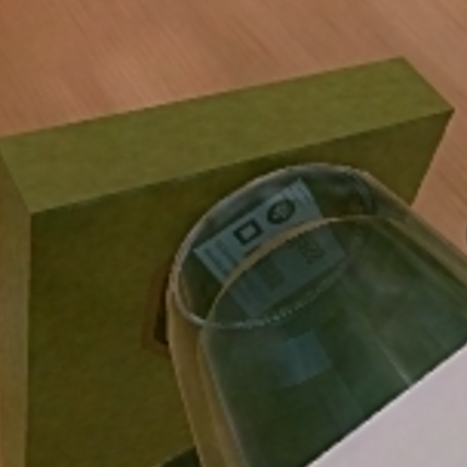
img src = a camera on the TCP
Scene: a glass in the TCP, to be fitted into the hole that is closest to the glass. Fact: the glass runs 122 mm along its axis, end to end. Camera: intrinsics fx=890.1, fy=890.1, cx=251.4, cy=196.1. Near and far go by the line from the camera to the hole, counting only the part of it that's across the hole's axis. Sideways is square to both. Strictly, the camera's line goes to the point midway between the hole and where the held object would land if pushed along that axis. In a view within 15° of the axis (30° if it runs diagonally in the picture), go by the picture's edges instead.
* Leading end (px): [270, 249]
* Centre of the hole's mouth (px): [269, 272]
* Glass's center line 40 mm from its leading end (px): [369, 398]
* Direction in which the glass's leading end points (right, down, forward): [-0.44, -0.64, 0.62]
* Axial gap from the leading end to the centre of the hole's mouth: 4 mm
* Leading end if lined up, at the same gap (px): [279, 286]
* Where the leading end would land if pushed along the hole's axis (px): [260, 235]
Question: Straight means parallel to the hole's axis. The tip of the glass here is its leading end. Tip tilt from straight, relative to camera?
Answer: 5° away from the camera.
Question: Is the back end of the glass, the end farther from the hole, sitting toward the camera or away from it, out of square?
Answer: Toward the camera
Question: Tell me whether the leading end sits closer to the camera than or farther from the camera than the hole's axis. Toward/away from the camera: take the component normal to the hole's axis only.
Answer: Closer
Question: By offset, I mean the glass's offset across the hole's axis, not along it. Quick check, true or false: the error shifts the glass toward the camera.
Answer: True
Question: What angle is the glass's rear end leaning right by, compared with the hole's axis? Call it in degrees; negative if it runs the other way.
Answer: -1
